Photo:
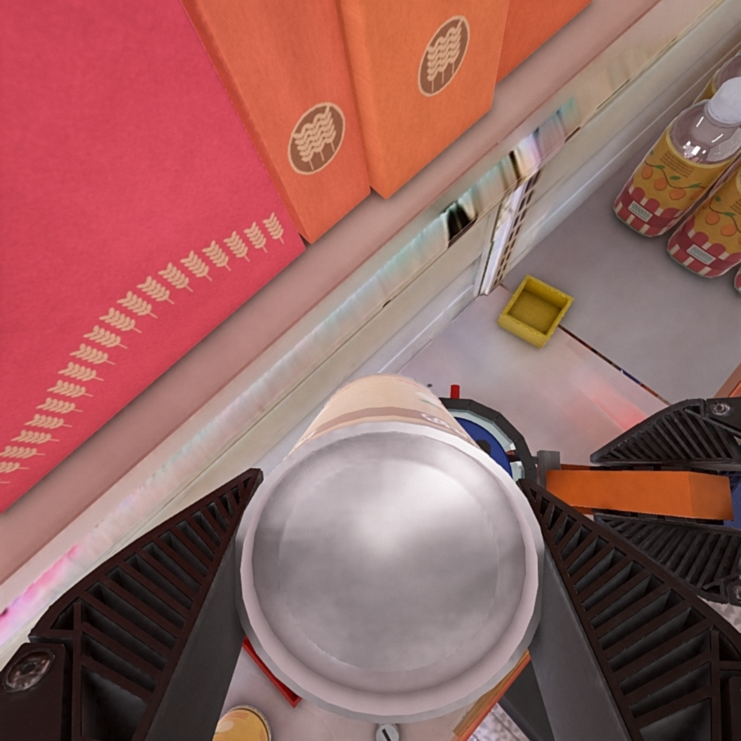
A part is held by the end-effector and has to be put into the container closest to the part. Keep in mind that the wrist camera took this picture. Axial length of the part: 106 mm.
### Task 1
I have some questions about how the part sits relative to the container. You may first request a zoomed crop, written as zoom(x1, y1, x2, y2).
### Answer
zoom(220, 180, 660, 620)
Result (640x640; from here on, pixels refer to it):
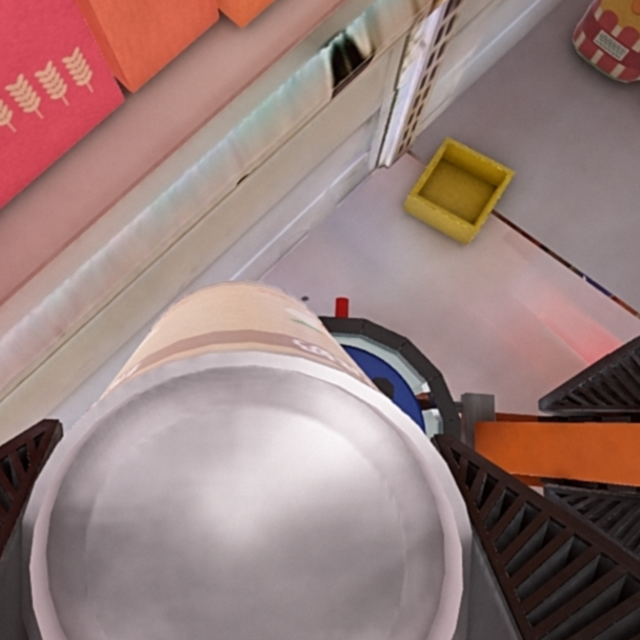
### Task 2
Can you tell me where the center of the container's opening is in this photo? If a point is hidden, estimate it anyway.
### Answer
(337, 433)
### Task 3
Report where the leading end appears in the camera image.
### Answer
(238, 380)
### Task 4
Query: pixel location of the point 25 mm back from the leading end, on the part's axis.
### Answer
(239, 404)
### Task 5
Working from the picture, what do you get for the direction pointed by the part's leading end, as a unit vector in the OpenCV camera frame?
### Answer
[0.02, -0.09, 1.00]
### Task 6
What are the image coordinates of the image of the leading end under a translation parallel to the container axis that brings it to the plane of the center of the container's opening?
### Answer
(244, 387)
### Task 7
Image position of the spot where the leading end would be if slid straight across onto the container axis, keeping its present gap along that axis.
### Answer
(342, 432)
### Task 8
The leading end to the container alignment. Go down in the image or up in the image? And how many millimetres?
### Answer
down, 15.2 mm
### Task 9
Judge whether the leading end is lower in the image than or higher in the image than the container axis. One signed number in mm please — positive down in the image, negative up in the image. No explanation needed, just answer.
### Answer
-15.2
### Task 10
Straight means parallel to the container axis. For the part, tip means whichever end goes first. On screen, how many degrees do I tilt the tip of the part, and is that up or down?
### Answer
20°, down
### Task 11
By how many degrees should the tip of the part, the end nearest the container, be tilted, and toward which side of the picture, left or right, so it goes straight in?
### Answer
5° to the right
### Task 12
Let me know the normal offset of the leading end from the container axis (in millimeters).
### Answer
33.8 mm
